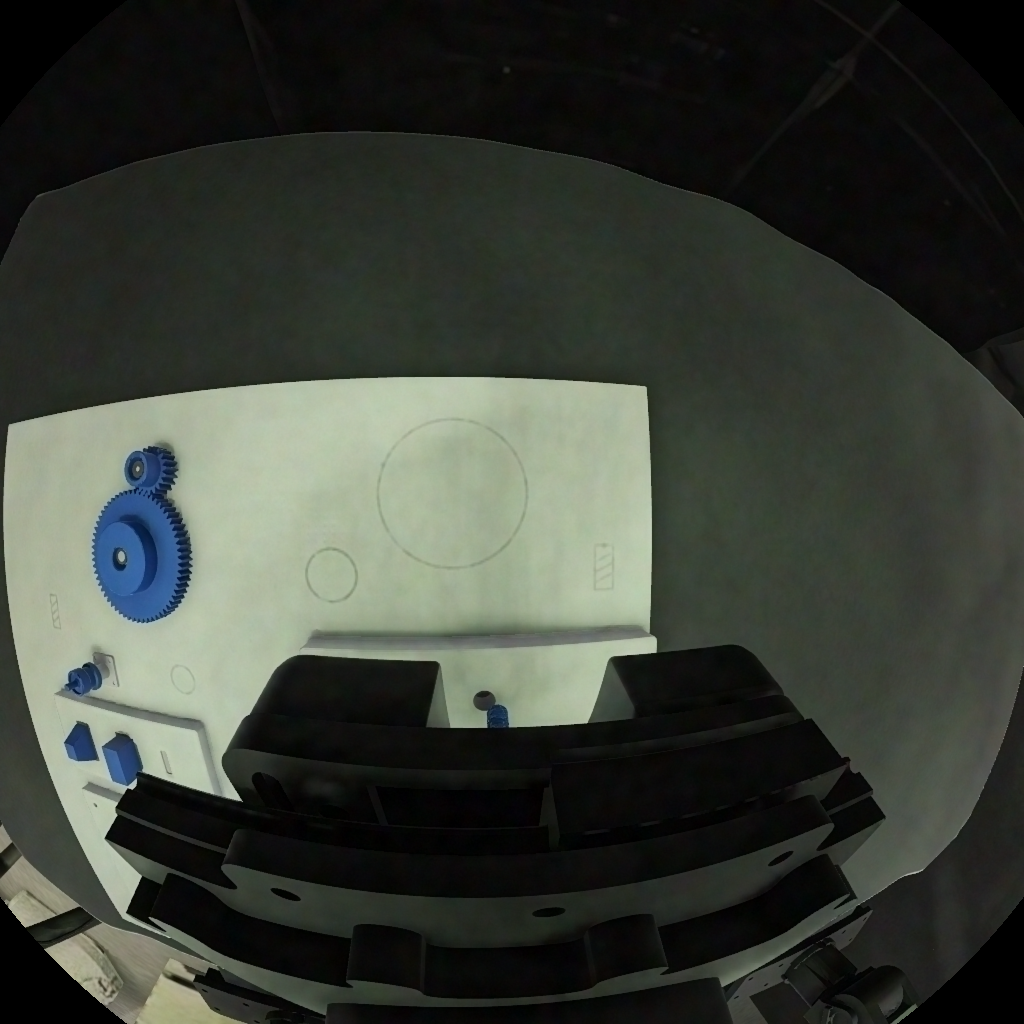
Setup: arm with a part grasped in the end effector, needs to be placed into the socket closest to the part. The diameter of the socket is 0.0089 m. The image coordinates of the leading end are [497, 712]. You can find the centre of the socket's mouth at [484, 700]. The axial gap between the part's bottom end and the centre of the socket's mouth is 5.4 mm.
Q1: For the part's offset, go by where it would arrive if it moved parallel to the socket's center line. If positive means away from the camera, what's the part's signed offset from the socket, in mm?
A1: +4 mm

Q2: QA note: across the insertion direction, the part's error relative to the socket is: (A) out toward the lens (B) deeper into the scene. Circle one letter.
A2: B

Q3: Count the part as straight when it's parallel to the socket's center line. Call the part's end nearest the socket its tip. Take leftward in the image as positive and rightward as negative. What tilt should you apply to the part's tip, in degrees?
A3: 5.5°

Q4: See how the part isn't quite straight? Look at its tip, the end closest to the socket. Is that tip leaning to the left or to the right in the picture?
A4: Right

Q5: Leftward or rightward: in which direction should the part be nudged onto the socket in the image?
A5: Leftward

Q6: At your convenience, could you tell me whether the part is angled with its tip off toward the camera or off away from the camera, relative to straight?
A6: Toward

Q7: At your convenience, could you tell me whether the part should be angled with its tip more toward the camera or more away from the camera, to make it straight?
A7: Away
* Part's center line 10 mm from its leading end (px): [497, 725]
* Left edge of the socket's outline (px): [473, 703]
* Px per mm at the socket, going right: 2.5
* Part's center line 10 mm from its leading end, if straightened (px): [499, 723]
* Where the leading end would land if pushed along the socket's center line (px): [495, 706]
